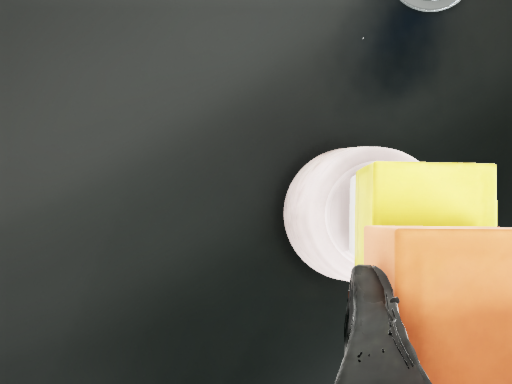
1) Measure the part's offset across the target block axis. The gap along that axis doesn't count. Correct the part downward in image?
No

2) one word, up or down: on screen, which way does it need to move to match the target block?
up

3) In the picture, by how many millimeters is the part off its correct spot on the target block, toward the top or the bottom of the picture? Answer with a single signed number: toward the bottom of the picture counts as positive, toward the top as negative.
+18 mm
